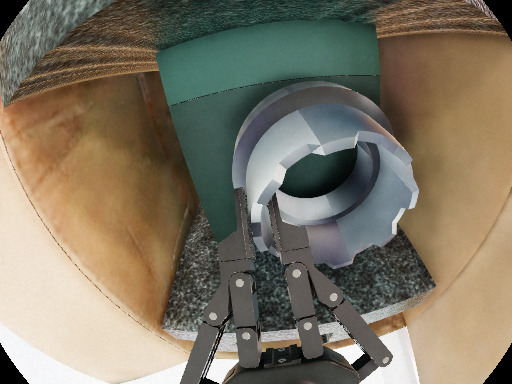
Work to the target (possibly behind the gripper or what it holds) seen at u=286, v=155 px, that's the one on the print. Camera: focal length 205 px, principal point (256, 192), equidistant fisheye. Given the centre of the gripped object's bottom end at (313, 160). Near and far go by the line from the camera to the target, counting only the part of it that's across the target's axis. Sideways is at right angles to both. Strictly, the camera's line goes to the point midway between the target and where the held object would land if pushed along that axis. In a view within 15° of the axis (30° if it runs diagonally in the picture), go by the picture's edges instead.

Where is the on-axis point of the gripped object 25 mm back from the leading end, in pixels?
(323, 179)

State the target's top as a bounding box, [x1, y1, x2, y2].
[153, 22, 375, 251]

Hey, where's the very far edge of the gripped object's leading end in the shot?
(333, 210)

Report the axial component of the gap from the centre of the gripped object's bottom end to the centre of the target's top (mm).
16.8 mm

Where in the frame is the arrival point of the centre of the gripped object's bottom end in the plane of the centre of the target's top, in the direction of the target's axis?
(308, 152)
